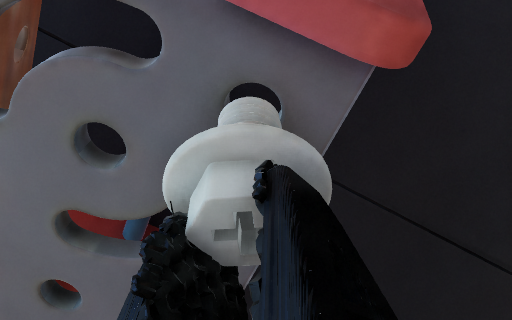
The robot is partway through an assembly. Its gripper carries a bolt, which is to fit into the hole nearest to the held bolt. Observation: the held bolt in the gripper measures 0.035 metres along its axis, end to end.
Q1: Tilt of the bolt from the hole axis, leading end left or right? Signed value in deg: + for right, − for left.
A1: -10.2

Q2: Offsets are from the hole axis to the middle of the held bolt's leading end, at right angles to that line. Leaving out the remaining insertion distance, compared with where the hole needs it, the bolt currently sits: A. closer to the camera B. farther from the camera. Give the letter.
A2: A

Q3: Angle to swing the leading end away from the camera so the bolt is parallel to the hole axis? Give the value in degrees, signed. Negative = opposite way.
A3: 9.8

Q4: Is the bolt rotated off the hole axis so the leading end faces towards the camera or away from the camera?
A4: Towards

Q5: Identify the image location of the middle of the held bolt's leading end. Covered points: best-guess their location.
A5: (250, 116)

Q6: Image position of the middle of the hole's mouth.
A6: (252, 111)

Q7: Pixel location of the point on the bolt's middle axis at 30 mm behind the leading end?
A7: (247, 211)

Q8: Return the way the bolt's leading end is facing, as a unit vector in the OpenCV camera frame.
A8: [0.01, -0.68, 0.73]

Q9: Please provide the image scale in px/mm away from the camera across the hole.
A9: 3.4

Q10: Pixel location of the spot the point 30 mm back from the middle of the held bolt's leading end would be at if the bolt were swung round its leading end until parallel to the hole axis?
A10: (226, 184)

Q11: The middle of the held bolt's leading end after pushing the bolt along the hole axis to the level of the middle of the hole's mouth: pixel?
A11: (256, 99)

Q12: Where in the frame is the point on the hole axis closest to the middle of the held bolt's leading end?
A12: (246, 128)
